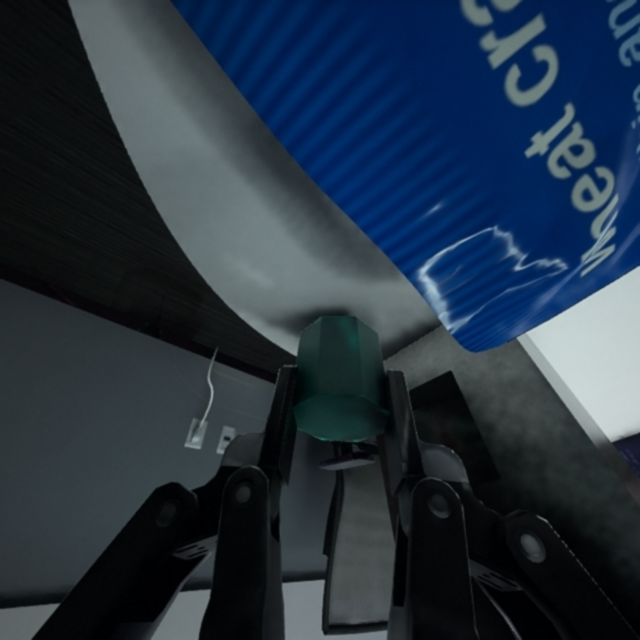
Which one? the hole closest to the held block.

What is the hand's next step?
Tilt the held block's back end 7° down in the image, pivoting on its leading end. Move the held block 6.2 mm down in the image and 18.5 mm towards the camera. Then guide it straight in.
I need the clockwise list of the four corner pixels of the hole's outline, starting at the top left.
(384, 402), (451, 369), (501, 479), (405, 498)
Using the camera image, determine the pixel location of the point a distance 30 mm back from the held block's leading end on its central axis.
(319, 366)
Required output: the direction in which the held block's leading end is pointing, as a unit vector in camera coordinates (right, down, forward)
[0.74, 0.52, 0.43]
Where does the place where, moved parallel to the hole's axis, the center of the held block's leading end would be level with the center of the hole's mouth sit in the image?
(400, 407)
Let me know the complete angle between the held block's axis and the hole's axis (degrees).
7°
